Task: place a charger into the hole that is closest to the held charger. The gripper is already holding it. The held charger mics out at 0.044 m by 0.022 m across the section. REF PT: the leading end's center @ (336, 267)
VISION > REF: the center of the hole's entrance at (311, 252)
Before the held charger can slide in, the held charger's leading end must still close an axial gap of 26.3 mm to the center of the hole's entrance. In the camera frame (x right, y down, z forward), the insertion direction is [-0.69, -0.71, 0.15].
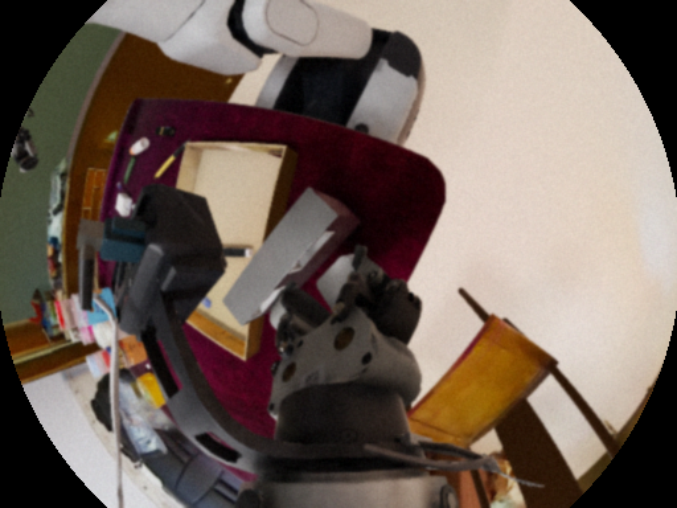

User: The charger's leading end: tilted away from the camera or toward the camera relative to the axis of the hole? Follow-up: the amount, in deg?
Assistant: away, 10°
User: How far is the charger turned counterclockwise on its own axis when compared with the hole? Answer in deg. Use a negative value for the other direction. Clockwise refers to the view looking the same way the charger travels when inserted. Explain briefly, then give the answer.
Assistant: Across its leading end, its midline runs from (323, 280) to (349, 253)
Matched to the hole, that would run from (319, 280) to (353, 253)
So it's rolled about 16° counterclockwise
=> 16
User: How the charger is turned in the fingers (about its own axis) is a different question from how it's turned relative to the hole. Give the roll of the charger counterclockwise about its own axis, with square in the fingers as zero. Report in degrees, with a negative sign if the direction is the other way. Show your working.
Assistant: Across its leading end, its midline runs from (323, 280) to (349, 253)
Square in the fingers, that would run from (319, 280) to (353, 253)
So it's rolled about 17° counterclockwise
=> 17
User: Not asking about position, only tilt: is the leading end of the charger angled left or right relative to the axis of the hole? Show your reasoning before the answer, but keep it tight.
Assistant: Leading end at (336, 267)
10 mm back along its center line: (342, 276)
If it were straight, that would be at (343, 275)
The difference has a component of 2.0 px left
At about 1.14 px/mm, that's 2.0 / 1.14 = 1.8 mm
Its back end leans asin(1.8 / 10) = 10° that way, so its leading end points right
=> right
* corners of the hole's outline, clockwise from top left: (323, 234), (331, 234), (302, 267), (291, 270)
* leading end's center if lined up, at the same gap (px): (331, 272)
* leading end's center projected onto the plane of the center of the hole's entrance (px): (315, 246)
